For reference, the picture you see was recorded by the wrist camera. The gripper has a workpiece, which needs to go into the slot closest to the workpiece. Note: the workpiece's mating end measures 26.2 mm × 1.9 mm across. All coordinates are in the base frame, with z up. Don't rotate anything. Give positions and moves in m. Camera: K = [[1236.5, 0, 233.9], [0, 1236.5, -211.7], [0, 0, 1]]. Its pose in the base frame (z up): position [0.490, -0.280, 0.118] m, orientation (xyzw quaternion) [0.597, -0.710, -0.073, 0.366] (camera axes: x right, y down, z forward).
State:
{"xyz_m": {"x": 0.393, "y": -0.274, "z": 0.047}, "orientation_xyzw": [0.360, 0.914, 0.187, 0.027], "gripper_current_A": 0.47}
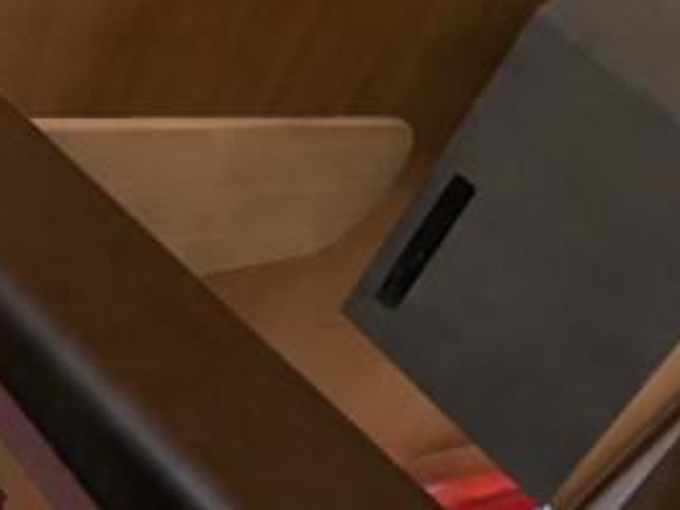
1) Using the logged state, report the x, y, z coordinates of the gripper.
{"x": 0.393, "y": -0.274, "z": 0.047}
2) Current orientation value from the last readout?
[0.360, 0.914, 0.187, 0.027]
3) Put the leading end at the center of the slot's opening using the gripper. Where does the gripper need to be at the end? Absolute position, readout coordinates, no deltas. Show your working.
Now at {"x": 0.393, "y": -0.274, "z": 0.047}
Move by {"x": -0.007, "y": -0.002, "z": 0.008}
x: 0.393 - 0.007 = 0.386
y: -0.274 - 0.002 = -0.276
z: 0.047 + 0.008 = 0.055
Answer: {"x": 0.386, "y": -0.276, "z": 0.055}
